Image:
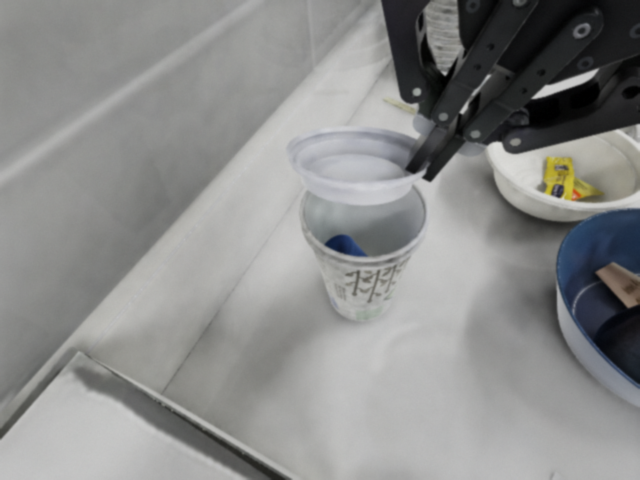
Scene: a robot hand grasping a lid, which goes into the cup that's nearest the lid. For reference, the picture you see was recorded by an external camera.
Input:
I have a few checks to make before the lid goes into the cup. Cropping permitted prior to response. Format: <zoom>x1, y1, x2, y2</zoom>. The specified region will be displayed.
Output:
<zoom>240, 70, 470, 300</zoom>
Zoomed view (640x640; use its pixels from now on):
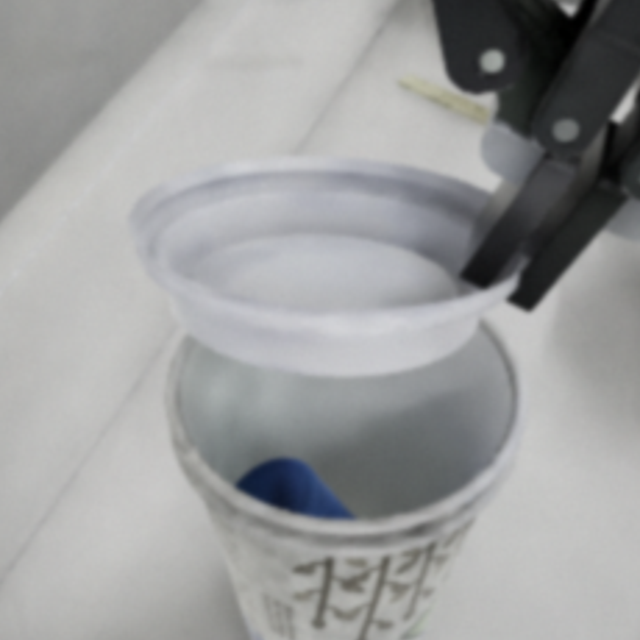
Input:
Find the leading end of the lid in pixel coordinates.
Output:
(322, 301)
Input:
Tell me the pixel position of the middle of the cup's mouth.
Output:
(343, 380)
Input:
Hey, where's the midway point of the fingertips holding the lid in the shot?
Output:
(501, 265)
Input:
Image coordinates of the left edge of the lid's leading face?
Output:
(170, 292)
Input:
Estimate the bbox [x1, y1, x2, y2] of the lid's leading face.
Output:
[169, 241, 478, 378]
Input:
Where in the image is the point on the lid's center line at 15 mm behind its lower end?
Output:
(327, 242)
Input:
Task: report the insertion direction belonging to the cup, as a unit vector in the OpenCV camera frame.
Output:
[0.07, 0.61, 0.79]
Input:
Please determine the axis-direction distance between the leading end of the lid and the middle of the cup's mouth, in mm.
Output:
19
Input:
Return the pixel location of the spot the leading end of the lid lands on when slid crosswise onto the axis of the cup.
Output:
(345, 325)
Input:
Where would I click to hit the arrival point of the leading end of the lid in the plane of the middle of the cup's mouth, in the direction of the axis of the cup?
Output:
(322, 356)
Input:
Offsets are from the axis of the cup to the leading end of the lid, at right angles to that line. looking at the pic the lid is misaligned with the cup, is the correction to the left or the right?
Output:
to the right
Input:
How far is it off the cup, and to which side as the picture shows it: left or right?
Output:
5 mm to the left
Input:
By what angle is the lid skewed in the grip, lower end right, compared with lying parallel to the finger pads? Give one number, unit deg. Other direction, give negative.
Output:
20.6
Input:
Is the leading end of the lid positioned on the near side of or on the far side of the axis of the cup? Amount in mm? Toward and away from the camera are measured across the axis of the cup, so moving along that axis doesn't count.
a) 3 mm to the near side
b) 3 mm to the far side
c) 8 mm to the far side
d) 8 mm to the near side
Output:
c
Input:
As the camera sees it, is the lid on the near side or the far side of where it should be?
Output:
the far side
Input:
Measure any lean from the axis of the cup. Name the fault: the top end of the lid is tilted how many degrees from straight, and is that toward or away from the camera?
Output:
17.2 degrees away from the camera
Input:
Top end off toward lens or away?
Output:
away
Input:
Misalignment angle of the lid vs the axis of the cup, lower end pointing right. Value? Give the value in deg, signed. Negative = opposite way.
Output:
-3.4
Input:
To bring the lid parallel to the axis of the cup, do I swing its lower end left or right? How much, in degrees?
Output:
3.4 degrees right
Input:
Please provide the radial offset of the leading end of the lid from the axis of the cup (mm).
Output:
10
